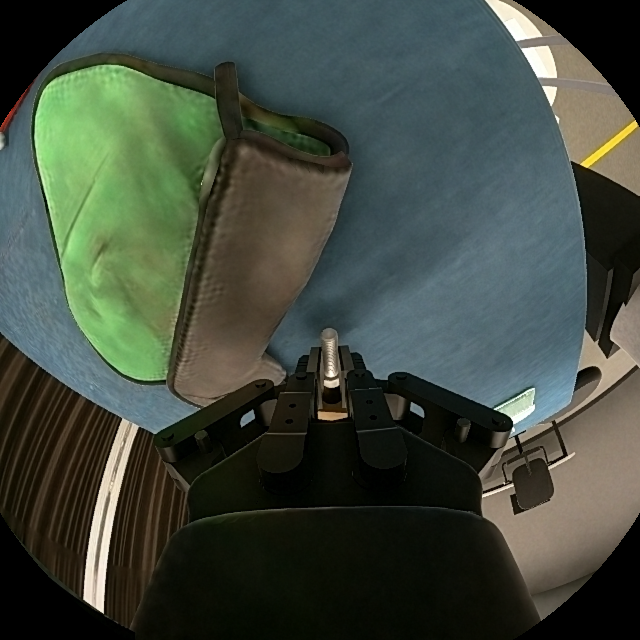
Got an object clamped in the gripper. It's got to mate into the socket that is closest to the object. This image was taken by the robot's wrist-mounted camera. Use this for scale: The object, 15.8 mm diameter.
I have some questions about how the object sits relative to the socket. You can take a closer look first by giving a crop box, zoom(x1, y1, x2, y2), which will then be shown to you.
zoom(280, 320, 390, 430)
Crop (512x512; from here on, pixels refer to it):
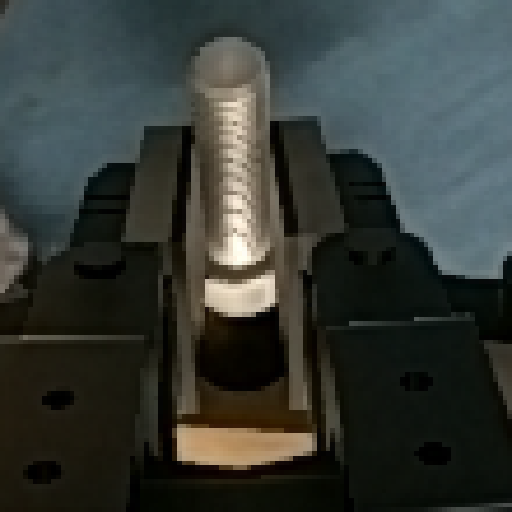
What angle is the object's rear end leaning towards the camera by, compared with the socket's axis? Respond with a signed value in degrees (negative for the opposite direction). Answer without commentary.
6
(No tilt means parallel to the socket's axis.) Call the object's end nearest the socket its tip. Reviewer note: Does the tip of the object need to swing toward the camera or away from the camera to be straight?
The tip needs to swing 6° toward the camera.
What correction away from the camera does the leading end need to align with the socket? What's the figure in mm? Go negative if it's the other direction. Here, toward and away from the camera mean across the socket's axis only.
-11
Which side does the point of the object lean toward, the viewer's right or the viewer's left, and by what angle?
The viewer's left, 7°
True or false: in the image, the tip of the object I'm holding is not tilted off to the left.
False
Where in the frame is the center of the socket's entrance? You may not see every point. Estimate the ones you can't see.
(245, 342)
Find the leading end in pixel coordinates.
(239, 272)
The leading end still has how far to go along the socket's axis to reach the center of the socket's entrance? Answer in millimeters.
2 mm
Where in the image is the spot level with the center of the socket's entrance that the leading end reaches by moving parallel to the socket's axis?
(242, 280)
